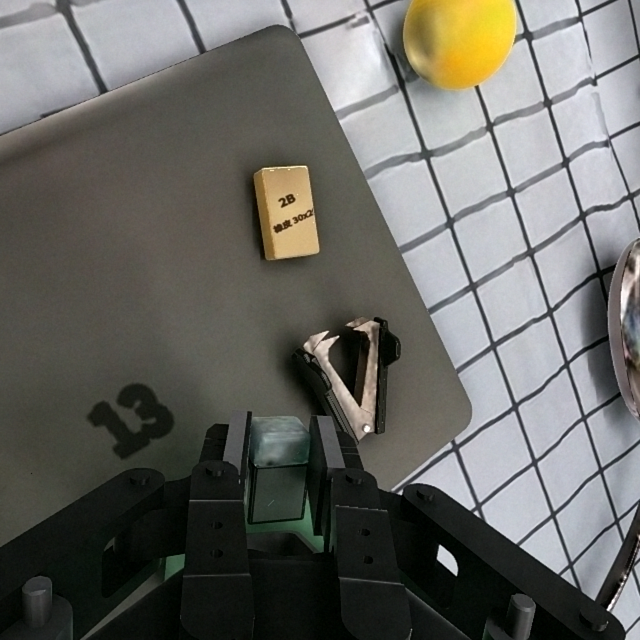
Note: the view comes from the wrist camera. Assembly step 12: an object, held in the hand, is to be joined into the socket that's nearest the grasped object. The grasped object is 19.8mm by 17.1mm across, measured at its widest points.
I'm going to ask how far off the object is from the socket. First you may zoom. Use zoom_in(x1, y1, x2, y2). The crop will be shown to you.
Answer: zoom_in(160, 380, 380, 600)
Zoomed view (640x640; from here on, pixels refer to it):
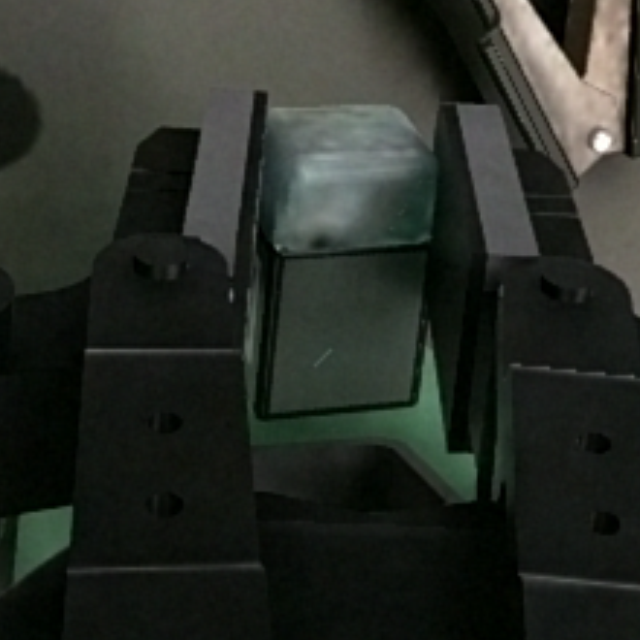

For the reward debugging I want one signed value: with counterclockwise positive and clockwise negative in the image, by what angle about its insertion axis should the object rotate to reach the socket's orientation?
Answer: 3°

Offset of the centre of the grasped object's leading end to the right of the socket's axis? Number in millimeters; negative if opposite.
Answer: -2.1

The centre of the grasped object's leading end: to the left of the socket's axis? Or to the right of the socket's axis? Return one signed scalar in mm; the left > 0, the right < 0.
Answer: 2.1

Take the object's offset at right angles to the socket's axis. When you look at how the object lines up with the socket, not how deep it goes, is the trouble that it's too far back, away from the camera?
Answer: Yes

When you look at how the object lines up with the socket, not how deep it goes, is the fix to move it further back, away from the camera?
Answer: No

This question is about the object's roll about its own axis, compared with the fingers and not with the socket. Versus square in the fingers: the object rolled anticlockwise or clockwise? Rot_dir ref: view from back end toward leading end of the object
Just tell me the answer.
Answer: Anticlockwise

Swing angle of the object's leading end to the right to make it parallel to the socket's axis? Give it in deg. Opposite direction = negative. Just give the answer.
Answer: 1

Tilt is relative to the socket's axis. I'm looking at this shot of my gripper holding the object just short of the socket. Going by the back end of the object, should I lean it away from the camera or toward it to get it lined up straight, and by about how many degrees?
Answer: Away from the camera, 13°

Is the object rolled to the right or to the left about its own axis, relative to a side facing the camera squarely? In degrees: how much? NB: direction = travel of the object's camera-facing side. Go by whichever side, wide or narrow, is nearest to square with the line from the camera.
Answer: Right, 18 deg

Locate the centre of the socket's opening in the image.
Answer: (329, 479)

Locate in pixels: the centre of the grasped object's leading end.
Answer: (320, 378)

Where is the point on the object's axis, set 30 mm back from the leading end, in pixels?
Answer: (345, 146)

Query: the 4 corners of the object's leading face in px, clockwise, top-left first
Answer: (224, 347), (379, 334), (420, 410), (254, 426)

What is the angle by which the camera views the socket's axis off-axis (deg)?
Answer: 69 deg

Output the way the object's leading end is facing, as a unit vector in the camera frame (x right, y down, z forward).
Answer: [-0.12, 0.97, 0.23]

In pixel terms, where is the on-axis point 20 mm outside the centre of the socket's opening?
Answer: (345, 307)

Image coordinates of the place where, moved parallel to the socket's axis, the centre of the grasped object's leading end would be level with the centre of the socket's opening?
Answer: (313, 457)
